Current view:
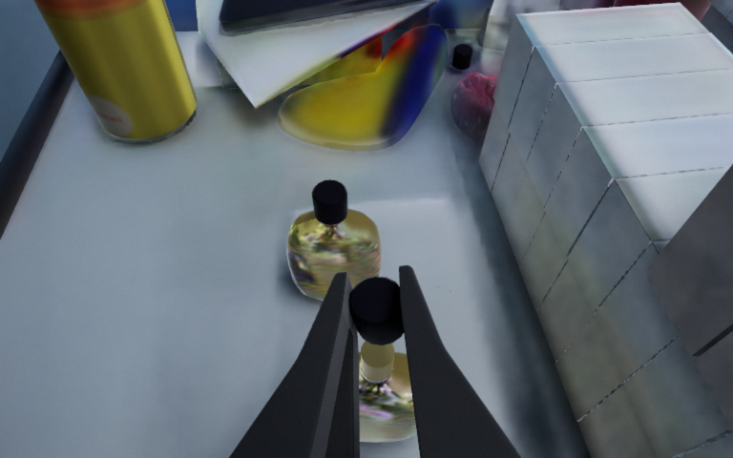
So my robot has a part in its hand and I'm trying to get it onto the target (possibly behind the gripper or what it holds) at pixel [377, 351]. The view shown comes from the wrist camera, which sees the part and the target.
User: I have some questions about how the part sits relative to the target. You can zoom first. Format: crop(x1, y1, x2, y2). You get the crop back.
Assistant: crop(320, 270, 460, 410)
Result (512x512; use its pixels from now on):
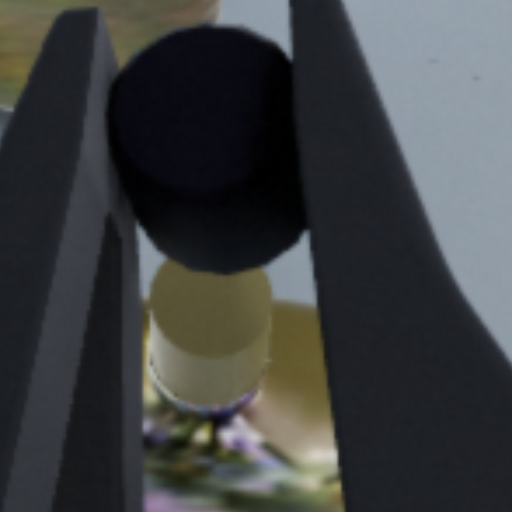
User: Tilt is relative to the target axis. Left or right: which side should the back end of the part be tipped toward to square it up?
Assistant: Right
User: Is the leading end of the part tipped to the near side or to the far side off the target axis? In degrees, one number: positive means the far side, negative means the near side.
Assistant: 3
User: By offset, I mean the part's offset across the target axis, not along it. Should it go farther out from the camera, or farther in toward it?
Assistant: Farther out from the camera, 4 mm.
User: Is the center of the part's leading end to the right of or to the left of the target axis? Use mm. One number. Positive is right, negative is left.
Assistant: 1
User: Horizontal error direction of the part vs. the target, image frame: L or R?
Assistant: R
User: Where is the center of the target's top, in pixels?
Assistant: (211, 298)
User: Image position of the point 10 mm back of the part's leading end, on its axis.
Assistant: (210, 129)
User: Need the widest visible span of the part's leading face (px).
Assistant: 192 px
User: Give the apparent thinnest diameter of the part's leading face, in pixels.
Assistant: 174 px
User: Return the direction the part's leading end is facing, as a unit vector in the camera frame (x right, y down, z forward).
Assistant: [0.15, 0.57, 0.81]
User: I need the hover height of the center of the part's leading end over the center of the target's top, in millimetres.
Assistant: 29 mm
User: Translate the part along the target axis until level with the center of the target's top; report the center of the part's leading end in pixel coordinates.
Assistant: (219, 335)
